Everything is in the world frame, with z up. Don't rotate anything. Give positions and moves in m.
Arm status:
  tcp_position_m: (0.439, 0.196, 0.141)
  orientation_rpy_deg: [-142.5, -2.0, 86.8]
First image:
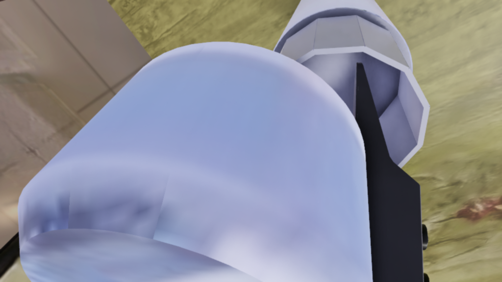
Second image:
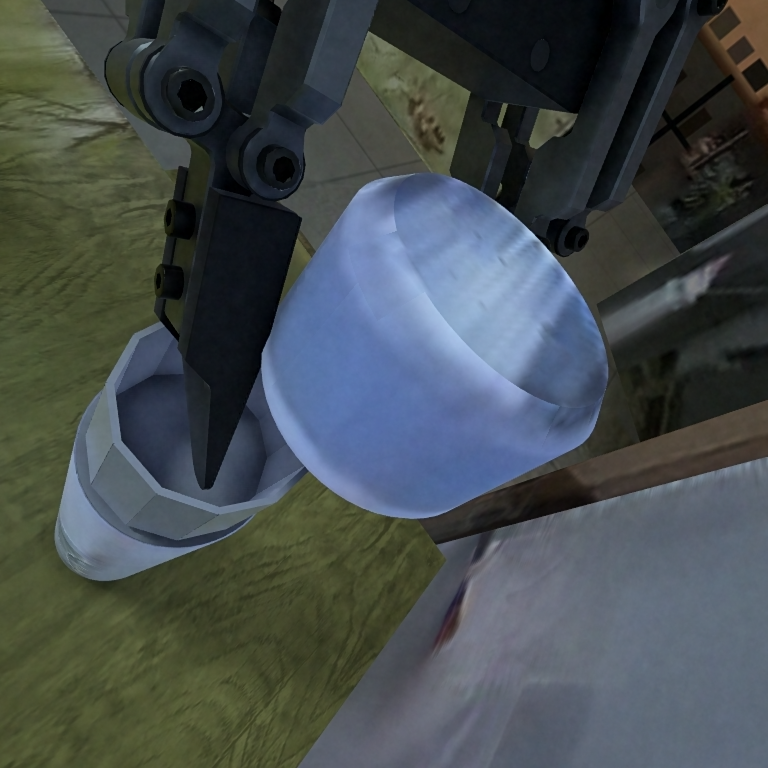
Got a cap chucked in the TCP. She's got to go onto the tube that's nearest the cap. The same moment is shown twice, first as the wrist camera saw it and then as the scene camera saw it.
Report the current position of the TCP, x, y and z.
(0.439, 0.196, 0.141)
